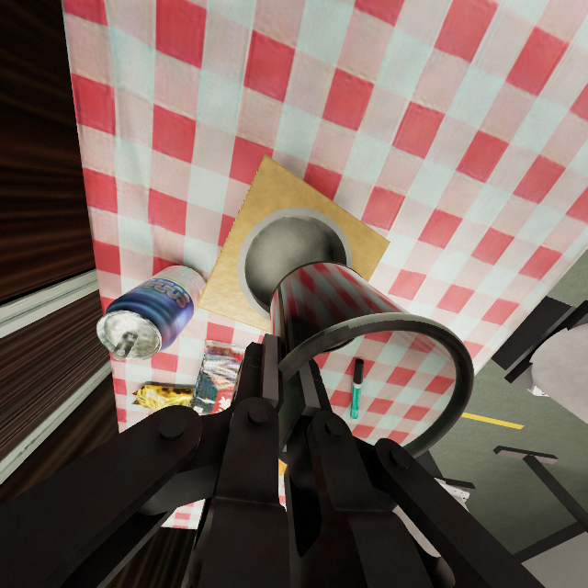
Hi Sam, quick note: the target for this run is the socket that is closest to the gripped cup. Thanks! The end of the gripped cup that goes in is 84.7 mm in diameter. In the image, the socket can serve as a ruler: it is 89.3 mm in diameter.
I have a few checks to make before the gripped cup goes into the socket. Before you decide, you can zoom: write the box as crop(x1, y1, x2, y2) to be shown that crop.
crop(180, 220, 470, 510)
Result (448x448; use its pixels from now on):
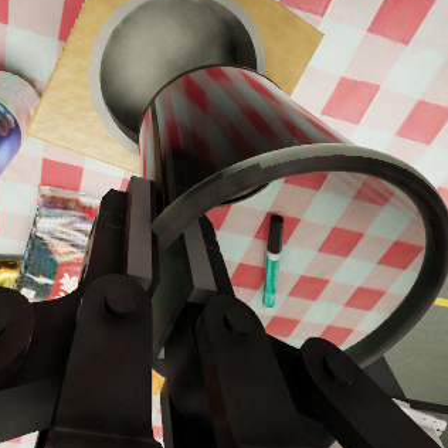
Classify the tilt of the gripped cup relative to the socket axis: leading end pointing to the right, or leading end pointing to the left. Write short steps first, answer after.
Leading end at [216, 138]
50 mm back along its center line: [244, 195]
If it were straight, that would be at [266, 181]
The difference has a component of 20.6 px to the left
At about 2.27 px/mm, that's 20.6 / 2.27 = 9.1 mm
Its back end leans asin(9.1 / 50) = 10° that way, so its leading end points to the right
Final answer: Right
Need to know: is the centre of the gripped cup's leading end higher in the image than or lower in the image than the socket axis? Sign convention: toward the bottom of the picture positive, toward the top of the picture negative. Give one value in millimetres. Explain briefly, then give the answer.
Leading end at [216, 138], socket at [183, 78]
Gap along the axis ≈ 15.5 mm
Pushed straight in, it lands at [206, 130]
Its miss has a component of 52.9 px toward the bottom of the picture
Scale that way ≈ 1.72 px/mm
Offset = 52.9 / 1.72 = 30.8 mm
Final answer: 30.8
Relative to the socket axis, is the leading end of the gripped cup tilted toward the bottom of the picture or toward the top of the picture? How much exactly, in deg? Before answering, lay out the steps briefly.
Leading end at [216, 138]
50 mm back along its center line: [244, 195]
If it were straight, that would be at [266, 181]
The difference has a component of 12.8 px toward the bottom of the picture
At about 2.26 px/mm, that's 12.8 / 2.26 = 5.7 mm
Its back end leans asin(5.7 / 50) = 7° that way, so its leading end points toward the top of the picture
Final answer: Up, 7 deg
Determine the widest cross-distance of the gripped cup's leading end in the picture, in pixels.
157 px
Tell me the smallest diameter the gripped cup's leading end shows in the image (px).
137 px
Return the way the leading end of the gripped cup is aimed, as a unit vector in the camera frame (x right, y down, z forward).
[-0.10, -0.39, 0.92]
